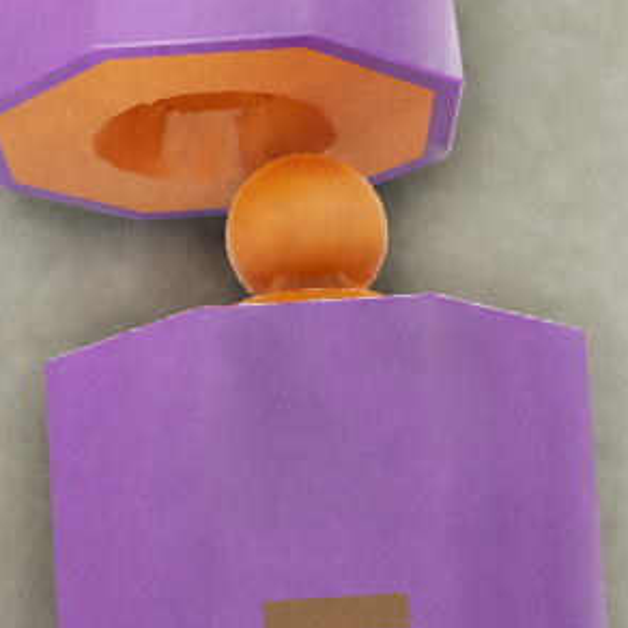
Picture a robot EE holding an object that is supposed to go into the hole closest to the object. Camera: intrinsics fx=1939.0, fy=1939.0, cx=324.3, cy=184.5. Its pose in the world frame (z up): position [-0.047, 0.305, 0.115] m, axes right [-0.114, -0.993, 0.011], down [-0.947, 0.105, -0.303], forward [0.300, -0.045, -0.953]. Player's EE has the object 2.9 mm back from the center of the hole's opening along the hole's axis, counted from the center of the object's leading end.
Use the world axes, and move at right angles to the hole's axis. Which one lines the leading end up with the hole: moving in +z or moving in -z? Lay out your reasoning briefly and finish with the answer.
Move right ≈ -5.8 mm, along [-0.04, -1.00, 0.00]
Move away from the camera ≈ 2.3 mm, along [-0.02, 0.00, -1.00]
z: -5.8 × 0.0 + 2.3 × -1.0 = -2.3 mm
Answer: -z
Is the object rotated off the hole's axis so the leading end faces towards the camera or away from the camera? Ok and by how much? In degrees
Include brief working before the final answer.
Leading end at x=302, y=159
20 mm back along its center line: x=319, y=445
If it were straight, that would be at x=323, y=446
The difference has a component of 0.8 px towards the camera
At about 3.0 px/mm, that's 0.8 / 3.0 = 0.3 mm
Its back end leans asin(0.3 / 20) = 1° that way, so its leading end points away from the camera
Answer: Away, 1°
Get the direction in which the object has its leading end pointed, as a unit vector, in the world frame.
[1.00, -0.05, -0.03]
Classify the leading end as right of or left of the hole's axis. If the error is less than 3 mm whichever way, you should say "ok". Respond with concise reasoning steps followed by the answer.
Leading end at x=302, y=159, hole at x=216, y=136
Gap along the axis ≈ 2.9 mm
Pushed straight in, it lands at x=299, y=119
Its miss has a component of 83.4 px right
Scale that way ≈ 14.33 px/mm
Offset = 83.4 / 14.33 = 5.8 mm
Answer: Right
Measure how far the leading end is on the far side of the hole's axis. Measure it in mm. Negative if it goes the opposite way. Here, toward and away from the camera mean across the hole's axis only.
-2.3
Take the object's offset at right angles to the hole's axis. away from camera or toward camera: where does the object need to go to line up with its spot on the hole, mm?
away from camera, 2.3 mm
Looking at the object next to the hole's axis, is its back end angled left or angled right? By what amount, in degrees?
Left, 1°
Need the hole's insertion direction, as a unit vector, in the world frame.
[1.00, -0.04, -0.02]
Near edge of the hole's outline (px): x=211, y=93
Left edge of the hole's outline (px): x=97, y=144
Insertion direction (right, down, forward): [-0.07, -0.94, 0.32]
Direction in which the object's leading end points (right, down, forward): [-0.06, -0.94, 0.33]
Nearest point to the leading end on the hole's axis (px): x=218, y=175
